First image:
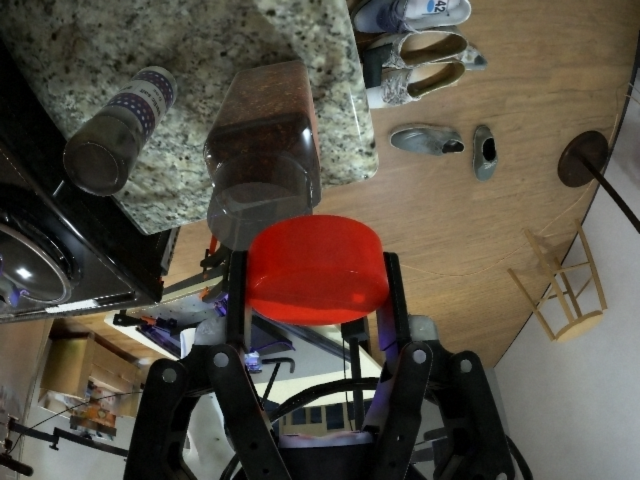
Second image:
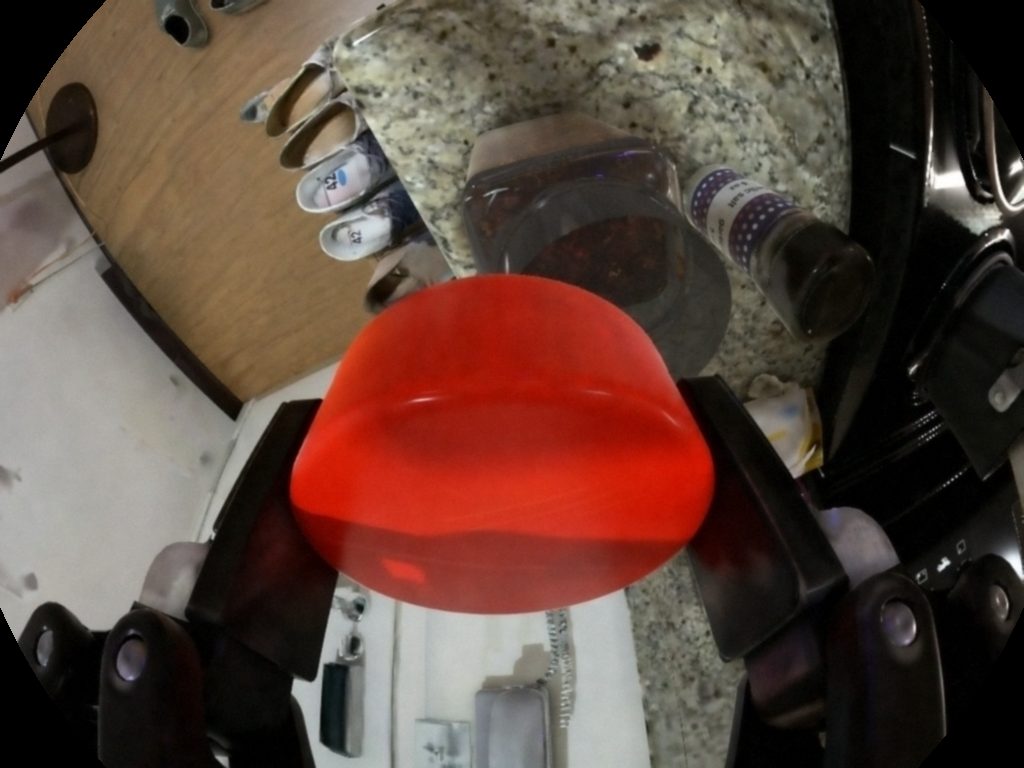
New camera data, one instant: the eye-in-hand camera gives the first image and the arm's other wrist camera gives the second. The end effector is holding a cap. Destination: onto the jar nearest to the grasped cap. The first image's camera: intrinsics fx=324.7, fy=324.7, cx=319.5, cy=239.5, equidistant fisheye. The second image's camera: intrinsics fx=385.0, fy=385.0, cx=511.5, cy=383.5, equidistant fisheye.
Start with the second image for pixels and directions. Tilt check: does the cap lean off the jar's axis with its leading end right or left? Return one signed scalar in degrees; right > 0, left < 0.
-1
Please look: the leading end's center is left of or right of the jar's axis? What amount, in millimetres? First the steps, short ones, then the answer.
Leading end at [502, 433], jar at [622, 335]
Gap along the axis ≈ 19.8 mm
Pushed straight on, it lands at [498, 355]
Its miss has a component of 126.3 px left
Scale that way ≈ 5.01 px/mm
Offset = 126.3 / 5.01 = 25.2 mm
=> 25.2 mm left
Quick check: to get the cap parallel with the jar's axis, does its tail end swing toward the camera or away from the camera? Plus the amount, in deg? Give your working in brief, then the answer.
If it were straight, the cap would be seen about 51° from end-on
It's seen about 46° from end-on
Its tail end leans 51 - 46 = 5° toward the camera, so its leading end points away from the camera
=> 5 deg away
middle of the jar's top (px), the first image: [259, 224]
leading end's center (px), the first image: [315, 254]
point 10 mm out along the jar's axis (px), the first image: [257, 240]
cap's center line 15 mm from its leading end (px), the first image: [317, 286]
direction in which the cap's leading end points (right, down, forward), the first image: [-0.05, -0.82, 0.57]
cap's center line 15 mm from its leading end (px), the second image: [505, 510]
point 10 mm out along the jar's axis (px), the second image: [636, 368]
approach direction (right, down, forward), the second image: [-0.05, -0.69, 0.72]
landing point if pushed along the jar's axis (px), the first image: [313, 220]
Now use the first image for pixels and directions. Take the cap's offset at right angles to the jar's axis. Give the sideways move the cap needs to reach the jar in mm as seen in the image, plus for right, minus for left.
-25.1 mm
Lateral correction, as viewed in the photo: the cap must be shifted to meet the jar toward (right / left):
Left
